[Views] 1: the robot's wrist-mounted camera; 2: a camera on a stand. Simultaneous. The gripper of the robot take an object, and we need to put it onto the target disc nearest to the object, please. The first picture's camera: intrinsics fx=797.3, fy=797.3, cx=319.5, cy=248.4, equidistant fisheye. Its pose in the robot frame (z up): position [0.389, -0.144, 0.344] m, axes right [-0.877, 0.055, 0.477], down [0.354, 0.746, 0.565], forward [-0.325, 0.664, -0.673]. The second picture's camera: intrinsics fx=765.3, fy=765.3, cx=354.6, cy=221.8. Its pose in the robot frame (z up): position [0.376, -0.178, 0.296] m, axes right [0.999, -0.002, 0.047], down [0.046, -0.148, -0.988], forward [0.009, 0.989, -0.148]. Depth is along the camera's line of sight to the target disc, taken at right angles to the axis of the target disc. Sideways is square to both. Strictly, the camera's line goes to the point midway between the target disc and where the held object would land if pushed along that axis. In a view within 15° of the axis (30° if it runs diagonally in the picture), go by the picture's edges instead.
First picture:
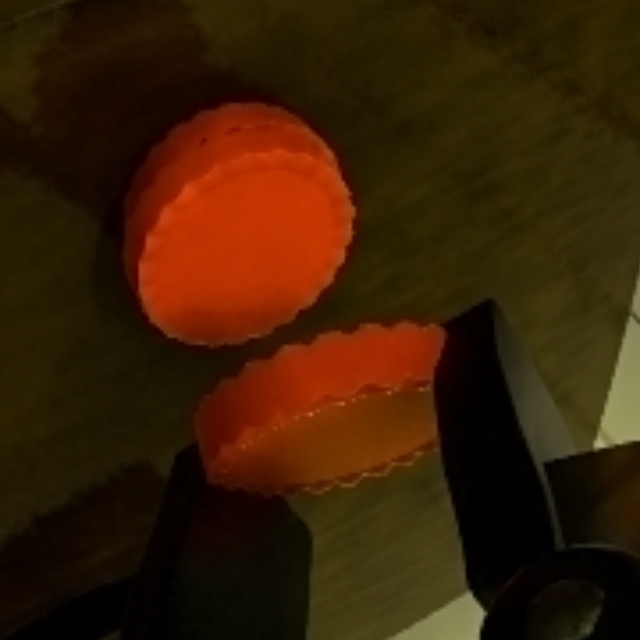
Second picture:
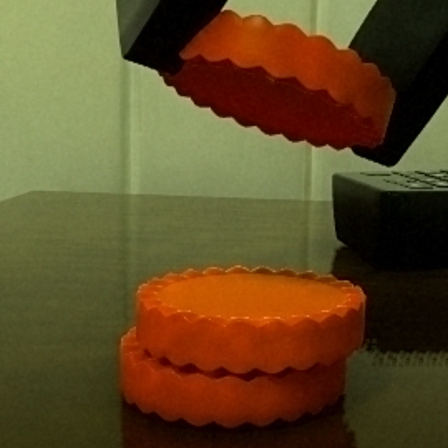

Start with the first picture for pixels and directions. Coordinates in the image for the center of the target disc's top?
(252, 257)
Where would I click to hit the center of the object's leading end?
(332, 392)
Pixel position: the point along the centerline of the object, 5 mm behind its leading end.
(344, 432)
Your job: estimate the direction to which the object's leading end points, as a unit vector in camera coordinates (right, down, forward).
[-0.26, -0.81, 0.52]
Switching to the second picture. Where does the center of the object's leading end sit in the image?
(270, 111)
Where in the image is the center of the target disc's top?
(253, 289)
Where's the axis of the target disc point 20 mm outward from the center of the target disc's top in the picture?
(257, 147)
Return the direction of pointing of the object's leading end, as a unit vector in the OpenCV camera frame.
[-0.27, 0.95, -0.14]
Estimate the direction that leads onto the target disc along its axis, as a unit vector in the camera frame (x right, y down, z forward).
[-0.05, 0.99, 0.15]
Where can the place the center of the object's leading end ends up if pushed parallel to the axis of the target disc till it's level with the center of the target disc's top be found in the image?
(265, 289)
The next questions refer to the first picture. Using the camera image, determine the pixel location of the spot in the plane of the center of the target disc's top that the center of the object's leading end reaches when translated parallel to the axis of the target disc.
(240, 263)
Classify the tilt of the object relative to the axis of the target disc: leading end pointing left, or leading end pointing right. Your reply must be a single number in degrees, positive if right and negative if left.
+18
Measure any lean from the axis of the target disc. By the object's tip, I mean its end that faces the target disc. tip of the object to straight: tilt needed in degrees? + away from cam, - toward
+11°
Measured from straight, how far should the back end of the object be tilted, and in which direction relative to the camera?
11°, toward the camera
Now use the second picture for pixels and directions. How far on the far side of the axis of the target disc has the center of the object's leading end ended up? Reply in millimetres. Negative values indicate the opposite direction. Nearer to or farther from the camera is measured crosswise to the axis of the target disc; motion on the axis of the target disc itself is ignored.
+0.2
